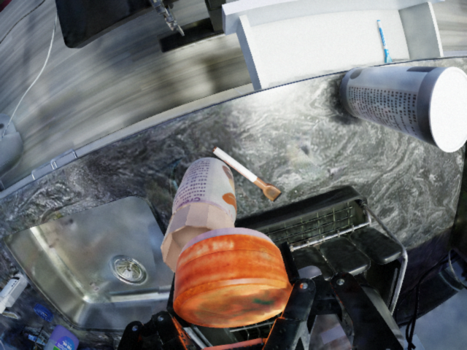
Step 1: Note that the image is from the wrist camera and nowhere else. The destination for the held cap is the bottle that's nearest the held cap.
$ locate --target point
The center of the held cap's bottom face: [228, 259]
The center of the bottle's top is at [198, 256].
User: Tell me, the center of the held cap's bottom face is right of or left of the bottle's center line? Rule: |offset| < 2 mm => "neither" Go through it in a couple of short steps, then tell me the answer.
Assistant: Leading end at [228, 259], bottle at [198, 256]
Gap along the axis ≈ 29.5 mm
Pushed straight on, it lands at [227, 234]
Its miss has a component of 28.2 px right
Scale that way ≈ 1.23 px/mm
Offset = 28.2 / 1.23 = 22.9 mm
Answer: right
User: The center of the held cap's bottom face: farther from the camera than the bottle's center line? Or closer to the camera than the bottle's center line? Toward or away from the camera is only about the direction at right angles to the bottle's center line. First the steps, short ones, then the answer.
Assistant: Leading end at [228, 259], bottle at [198, 256]
Gap along the axis ≈ 29.5 mm
Pushed straight on, it lands at [227, 234]
Its miss has a component of 24.3 px closer to the camera
Scale that way ≈ 0.94 px/mm
Offset = 24.3 / 0.94 = 25.9 mm
Answer: closer
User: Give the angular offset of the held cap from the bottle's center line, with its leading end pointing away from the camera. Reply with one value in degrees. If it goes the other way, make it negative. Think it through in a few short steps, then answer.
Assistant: If it were straight, the held cap would be seen about 42° from end-on
It's seen about 56° from end-on
Its rear end leans 56 - 42 = 14° farther from the camera, so its leading end points closer to the camera
Answer: -14
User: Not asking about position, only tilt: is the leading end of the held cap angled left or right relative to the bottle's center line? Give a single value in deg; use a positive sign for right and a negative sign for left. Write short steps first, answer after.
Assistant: Leading end at [228, 259]
30 mm back along its center line: [233, 298]
If it were straight, that would be at [228, 292]
The difference has a component of 5.7 px right
At about 1.68 px/mm, that's 5.7 / 1.68 = 3.4 mm
Its rear end leans asin(3.4 / 30) = 7° that way, so its leading end points left
Answer: -7
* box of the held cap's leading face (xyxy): [179, 226, 275, 282]
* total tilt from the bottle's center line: 15°
